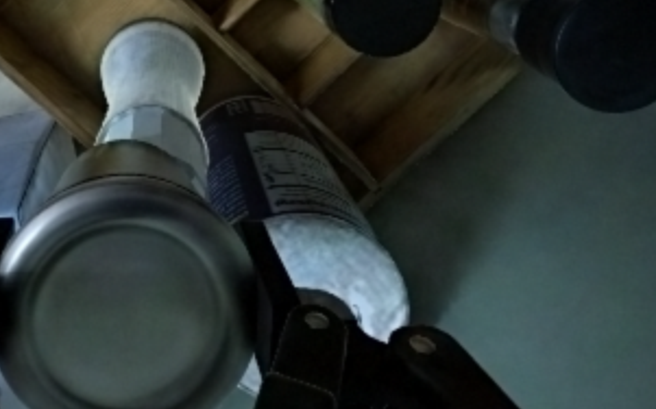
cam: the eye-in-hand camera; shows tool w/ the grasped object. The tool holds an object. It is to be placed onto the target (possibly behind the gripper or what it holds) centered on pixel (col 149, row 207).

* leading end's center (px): (125,208)
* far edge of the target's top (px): (145,264)
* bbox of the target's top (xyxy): [88, 150, 210, 263]
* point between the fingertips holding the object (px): (125,239)
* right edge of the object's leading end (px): (196,211)
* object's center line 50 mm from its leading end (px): (125,293)
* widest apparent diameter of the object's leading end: 143 px
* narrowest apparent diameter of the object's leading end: 139 px
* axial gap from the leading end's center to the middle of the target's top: 5 mm
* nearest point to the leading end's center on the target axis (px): (149,215)
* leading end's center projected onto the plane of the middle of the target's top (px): (125,201)
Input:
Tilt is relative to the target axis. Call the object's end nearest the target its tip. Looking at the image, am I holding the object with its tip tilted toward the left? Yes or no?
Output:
Yes
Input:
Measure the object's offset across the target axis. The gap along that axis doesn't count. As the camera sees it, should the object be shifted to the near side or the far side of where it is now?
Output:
the far side
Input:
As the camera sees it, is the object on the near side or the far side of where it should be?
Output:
the near side
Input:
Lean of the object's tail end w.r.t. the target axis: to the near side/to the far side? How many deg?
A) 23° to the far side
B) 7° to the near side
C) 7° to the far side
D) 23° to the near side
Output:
B
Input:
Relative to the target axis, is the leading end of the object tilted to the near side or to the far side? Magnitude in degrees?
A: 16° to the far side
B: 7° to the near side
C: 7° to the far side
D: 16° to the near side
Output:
C
